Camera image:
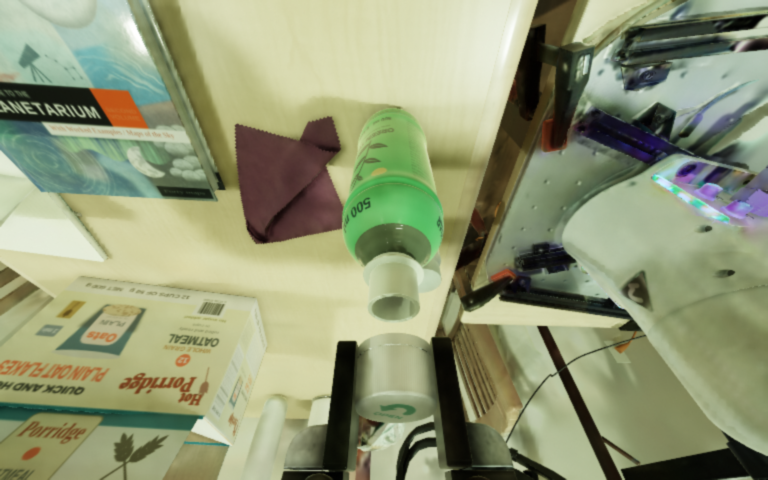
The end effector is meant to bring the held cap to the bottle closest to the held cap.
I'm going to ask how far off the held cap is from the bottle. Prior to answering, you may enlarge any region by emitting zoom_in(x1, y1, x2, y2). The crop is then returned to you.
zoom_in(300, 260, 490, 450)
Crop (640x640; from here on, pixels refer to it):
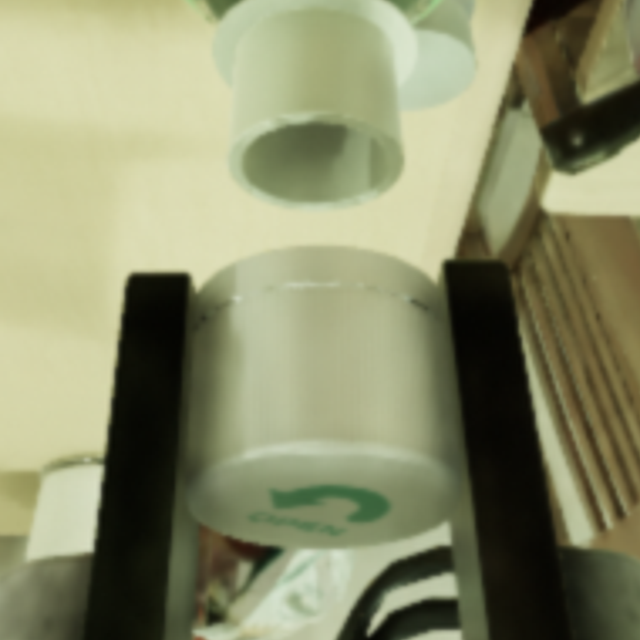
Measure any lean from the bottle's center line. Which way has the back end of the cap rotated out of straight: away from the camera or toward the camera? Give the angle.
Toward the camera, 3°
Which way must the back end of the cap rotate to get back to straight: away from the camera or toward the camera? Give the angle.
Away from the camera, 3°
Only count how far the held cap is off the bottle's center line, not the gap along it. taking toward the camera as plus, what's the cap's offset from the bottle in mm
+2.4 mm
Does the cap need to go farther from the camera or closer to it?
Farther from the camera, by 2.4 mm.
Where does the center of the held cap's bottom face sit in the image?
(318, 312)
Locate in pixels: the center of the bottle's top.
(315, 166)
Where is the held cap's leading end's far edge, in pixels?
(319, 369)
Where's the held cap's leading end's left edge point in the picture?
(193, 313)
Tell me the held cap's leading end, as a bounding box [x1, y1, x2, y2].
[192, 243, 445, 368]
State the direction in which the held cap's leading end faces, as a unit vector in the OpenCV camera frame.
[0.00, -0.63, 0.77]
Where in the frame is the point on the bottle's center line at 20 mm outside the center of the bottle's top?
(316, 306)
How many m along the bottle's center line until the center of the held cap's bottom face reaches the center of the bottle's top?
0.0217 m
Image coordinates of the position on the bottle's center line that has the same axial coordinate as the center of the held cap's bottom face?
(316, 320)
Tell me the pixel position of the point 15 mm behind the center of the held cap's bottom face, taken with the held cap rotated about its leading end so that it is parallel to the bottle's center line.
(320, 449)
